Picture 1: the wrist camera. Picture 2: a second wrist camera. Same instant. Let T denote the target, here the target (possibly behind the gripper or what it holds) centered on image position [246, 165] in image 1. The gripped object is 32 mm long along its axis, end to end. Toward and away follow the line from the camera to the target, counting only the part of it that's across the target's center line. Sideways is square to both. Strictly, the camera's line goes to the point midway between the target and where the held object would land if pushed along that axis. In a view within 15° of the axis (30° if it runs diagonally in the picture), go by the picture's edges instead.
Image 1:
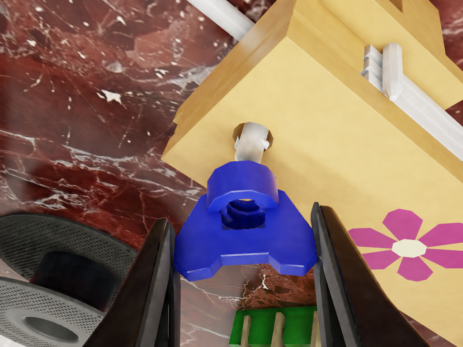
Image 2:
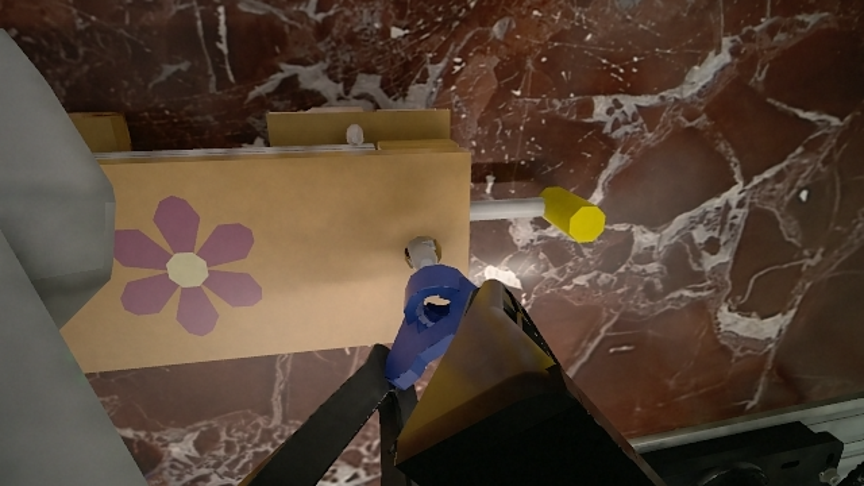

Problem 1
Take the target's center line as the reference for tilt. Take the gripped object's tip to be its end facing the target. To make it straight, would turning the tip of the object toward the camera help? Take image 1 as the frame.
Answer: Yes
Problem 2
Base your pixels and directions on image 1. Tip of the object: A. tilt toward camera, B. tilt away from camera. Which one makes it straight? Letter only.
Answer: A
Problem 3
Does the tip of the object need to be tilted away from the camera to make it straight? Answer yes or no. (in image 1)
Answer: no
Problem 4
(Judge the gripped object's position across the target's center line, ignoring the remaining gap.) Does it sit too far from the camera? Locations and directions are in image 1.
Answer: No.
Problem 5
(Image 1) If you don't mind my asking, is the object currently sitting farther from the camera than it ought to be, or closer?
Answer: closer
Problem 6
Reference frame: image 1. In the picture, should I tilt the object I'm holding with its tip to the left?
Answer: No
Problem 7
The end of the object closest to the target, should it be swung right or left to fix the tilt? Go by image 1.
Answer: It should be swung right.
